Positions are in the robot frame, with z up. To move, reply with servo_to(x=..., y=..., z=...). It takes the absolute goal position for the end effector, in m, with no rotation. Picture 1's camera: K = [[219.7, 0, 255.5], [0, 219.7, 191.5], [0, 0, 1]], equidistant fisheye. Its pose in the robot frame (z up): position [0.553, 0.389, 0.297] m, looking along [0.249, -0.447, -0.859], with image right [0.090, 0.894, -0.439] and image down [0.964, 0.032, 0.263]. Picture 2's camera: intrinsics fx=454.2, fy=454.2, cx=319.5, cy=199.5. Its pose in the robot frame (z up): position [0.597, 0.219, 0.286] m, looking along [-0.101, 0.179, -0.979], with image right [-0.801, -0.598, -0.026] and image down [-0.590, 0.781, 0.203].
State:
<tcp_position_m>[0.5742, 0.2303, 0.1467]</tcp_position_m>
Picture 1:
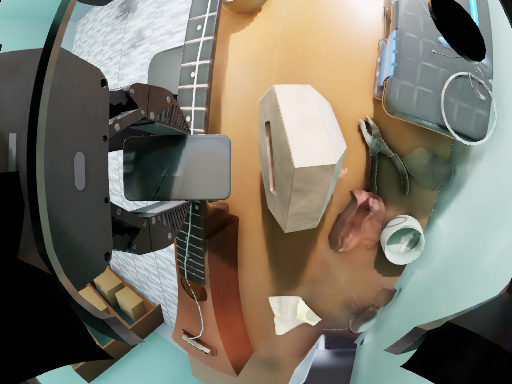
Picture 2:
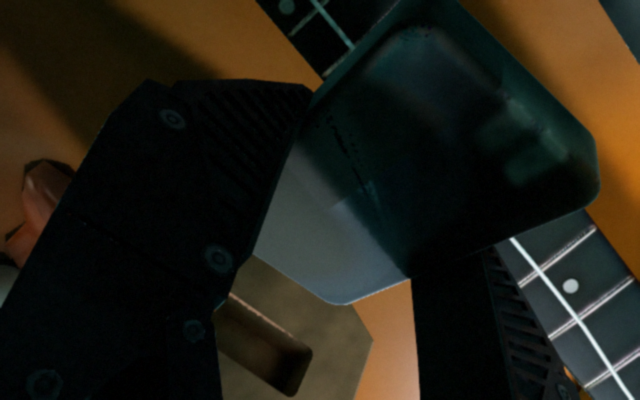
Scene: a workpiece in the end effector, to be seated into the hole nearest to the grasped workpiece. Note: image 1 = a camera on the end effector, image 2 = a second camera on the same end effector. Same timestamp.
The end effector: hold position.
servo_to(x=0.5742, y=0.2303, z=0.1467)
